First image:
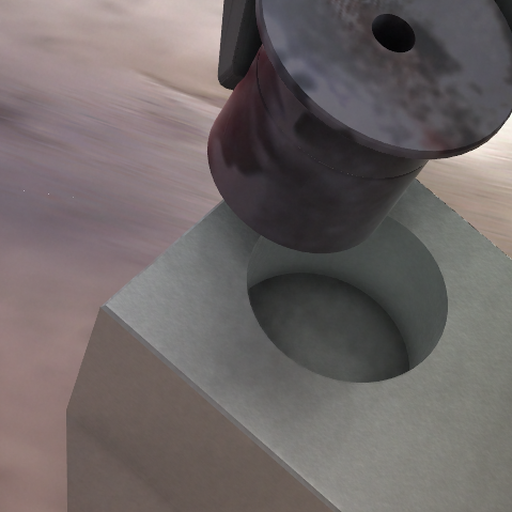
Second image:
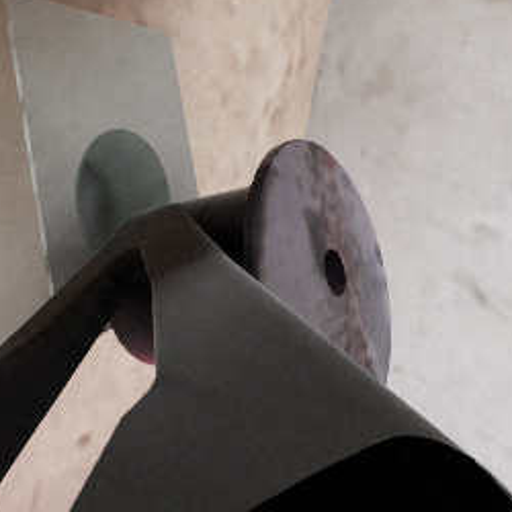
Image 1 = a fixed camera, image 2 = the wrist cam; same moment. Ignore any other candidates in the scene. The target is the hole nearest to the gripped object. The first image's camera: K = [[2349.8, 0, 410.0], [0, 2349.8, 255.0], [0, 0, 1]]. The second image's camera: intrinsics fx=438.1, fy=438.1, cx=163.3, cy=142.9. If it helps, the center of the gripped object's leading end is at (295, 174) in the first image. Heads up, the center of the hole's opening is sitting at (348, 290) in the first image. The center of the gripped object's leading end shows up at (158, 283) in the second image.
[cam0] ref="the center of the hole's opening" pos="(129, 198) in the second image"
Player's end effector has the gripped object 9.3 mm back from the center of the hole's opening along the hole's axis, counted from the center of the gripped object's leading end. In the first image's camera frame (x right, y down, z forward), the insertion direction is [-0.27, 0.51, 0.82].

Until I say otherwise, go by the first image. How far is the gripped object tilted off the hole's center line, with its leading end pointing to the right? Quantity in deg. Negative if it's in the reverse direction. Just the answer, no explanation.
-7

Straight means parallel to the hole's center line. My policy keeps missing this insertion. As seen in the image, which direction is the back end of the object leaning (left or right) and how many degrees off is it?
Right, 7 degrees

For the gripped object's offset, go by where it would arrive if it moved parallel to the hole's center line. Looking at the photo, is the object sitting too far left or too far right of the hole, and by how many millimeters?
Too far left, 17 mm

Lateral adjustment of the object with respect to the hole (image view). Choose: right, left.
Right

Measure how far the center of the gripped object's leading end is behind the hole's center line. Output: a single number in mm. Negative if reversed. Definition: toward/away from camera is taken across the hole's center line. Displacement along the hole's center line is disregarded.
12

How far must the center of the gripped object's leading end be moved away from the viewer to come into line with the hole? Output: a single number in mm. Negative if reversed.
-12

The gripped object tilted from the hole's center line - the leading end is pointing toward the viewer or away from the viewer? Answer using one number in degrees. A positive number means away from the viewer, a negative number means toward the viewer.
-5

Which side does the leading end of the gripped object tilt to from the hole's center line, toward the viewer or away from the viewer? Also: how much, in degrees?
Toward, 5°
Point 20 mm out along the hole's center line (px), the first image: (376, 233)
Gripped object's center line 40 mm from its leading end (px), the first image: (384, 45)
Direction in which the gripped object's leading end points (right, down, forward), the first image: [-0.41, 0.52, 0.75]
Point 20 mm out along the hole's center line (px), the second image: (193, 190)
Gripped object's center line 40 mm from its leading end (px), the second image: (315, 273)
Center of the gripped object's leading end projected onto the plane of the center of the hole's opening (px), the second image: (128, 282)
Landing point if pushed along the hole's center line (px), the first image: (284, 202)

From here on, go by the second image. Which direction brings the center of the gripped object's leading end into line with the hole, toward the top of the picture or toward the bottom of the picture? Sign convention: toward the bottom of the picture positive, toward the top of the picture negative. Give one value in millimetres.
-21

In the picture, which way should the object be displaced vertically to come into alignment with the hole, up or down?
Up
